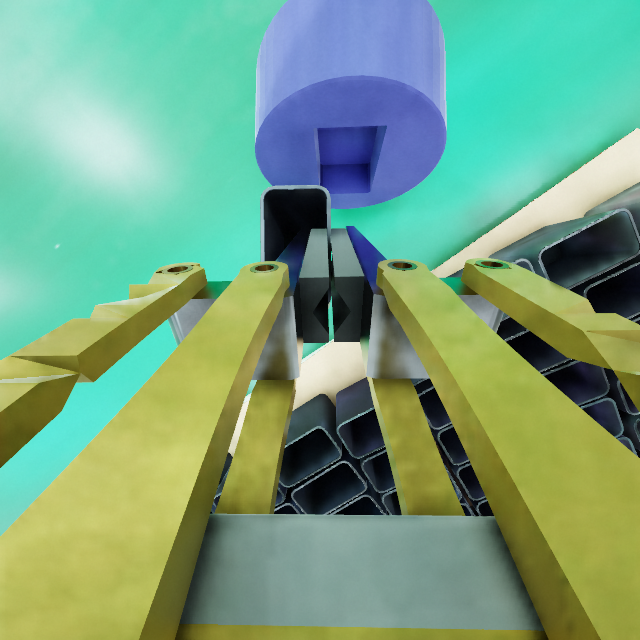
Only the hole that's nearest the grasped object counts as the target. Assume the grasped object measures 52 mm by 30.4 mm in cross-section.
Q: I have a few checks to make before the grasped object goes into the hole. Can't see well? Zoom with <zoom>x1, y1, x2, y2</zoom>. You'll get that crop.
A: <zoom>130, 0, 490, 360</zoom>
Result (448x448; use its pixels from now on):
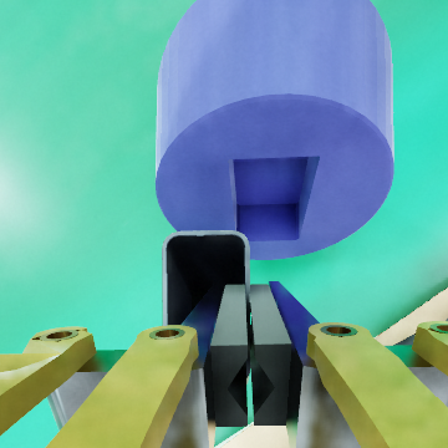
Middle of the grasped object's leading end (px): [212, 263]
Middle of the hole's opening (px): [270, 207]
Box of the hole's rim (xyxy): [227, 156, 320, 241]
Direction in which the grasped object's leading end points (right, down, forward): [-0.01, -1.00, 0.02]
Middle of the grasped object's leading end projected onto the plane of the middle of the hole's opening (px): [213, 201]
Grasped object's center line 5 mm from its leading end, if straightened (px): [212, 275]

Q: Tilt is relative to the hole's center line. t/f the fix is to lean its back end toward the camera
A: true

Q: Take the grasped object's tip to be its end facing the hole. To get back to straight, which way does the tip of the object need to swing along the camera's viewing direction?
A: Away from the camera

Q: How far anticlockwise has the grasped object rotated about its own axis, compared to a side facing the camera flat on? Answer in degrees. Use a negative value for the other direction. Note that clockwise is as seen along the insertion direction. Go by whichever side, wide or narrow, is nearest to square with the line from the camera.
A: 5

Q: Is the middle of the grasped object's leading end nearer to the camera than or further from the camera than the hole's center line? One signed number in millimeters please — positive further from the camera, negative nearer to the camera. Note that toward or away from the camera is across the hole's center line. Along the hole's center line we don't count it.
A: -3.7

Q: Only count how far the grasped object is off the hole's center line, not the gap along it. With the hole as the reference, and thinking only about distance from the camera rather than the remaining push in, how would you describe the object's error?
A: Closer to the camera than the target

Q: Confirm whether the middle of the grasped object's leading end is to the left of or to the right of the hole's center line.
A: Left

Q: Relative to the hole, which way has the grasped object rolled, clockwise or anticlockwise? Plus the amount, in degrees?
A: 2° clockwise
